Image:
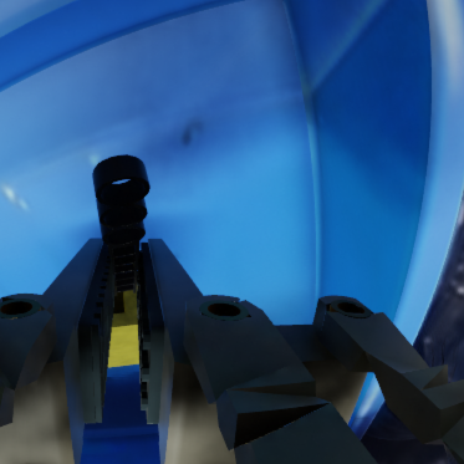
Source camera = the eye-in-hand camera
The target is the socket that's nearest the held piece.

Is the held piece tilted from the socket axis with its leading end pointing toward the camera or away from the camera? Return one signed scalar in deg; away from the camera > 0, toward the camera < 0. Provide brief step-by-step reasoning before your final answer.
Leading end at (124, 288)
50 mm back along its center line: (122, 218)
If it were straight, that would be at (117, 178)
The difference has a component of 36.3 px toward the camera
At about 3.16 px/mm, that's 36.3 / 3.16 = 11.5 mm
Its tail end leans asin(11.5 / 50) = 13° that way, so its leading end points away from the camera
So: 13
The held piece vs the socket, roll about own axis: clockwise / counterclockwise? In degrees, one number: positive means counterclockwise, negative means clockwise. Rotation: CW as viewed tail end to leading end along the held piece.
3
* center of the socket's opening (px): (106, 301)
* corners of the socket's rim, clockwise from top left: (87, 291), (123, 287), (126, 312), (89, 316)
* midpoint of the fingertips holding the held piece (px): (125, 275)
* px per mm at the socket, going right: 2.8
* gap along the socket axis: 5.8 mm
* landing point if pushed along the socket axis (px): (124, 296)
